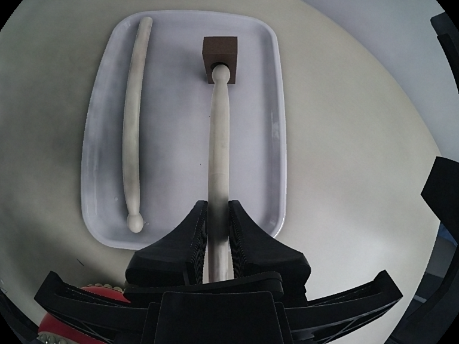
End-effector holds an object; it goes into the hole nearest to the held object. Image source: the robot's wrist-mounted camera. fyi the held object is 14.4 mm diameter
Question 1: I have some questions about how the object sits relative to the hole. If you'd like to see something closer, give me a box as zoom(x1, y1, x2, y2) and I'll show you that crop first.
zoom(170, 10, 270, 110)
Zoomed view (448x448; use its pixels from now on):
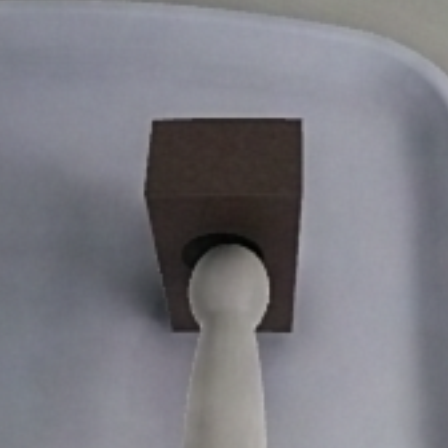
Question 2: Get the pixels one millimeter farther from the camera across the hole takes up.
2.9
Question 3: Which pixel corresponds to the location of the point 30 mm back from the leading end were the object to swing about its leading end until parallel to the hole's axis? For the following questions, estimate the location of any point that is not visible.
(225, 391)
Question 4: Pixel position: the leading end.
(230, 250)
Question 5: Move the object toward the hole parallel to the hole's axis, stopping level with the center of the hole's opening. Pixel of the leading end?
(230, 246)
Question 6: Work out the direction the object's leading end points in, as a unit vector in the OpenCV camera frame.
[0.01, -1.00, 0.10]
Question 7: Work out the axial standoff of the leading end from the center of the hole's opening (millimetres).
0.8 mm
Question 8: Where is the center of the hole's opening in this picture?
(222, 255)
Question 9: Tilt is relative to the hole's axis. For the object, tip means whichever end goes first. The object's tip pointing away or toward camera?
away
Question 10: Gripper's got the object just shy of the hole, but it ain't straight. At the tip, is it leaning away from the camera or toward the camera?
Away
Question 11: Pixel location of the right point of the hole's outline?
(263, 257)
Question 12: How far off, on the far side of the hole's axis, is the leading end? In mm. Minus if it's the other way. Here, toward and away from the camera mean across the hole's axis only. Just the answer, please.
-3.2
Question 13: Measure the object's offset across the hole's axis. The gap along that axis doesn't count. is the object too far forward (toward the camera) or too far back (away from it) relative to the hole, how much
too far forward, 3.2 mm
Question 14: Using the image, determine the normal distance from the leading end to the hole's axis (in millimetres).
3.6 mm
